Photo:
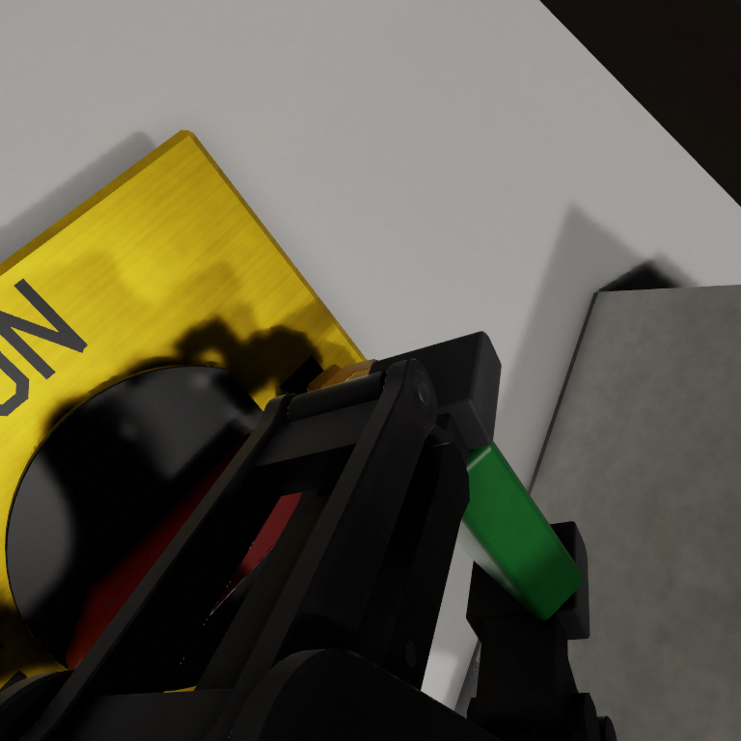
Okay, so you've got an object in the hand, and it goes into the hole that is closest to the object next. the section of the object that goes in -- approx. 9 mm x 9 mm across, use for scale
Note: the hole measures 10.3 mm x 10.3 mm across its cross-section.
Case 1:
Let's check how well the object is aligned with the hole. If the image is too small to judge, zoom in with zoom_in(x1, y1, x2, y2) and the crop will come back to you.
zoom_in(240, 310, 380, 450)
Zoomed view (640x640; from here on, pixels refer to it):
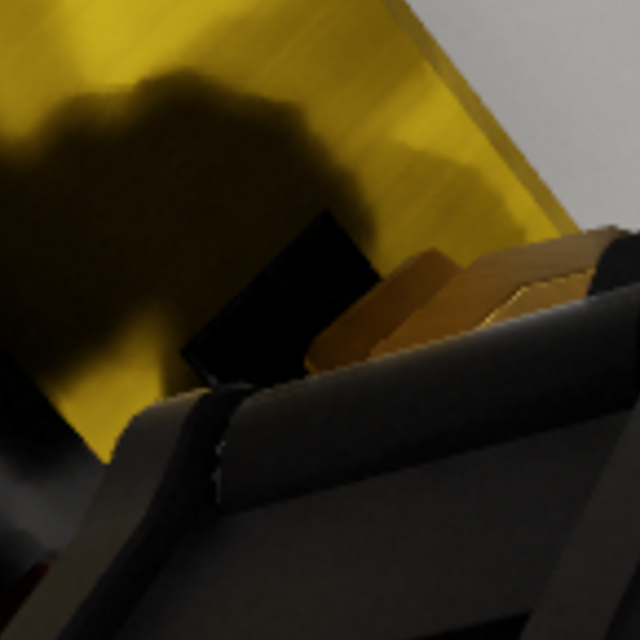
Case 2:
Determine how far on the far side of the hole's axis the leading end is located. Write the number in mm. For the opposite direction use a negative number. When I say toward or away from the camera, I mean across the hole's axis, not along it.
-1.2
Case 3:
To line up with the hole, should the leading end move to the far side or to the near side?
Far side
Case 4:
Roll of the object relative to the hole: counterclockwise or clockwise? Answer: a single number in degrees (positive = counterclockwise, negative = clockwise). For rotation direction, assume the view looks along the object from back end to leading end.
+0.9
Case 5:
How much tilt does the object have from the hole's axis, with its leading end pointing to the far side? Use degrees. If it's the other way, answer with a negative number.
+2.1
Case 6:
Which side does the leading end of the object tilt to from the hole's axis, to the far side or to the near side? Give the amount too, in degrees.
Far side, 2.1 degrees
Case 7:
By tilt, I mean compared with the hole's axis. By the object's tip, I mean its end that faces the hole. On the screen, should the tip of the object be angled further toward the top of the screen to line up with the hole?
No
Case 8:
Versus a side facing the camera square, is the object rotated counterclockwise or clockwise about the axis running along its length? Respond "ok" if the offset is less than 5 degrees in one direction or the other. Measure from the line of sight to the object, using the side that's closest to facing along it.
Clockwise
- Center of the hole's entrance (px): [316, 356]
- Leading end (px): [395, 347]
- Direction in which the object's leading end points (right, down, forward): [-0.42, -0.27, 0.87]
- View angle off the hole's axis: 25.4 degrees
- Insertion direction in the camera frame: [-0.50, -0.06, 0.86]
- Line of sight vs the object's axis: 27.4 degrees
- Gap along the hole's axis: 11.8 mm
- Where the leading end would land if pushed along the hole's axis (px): [301, 330]
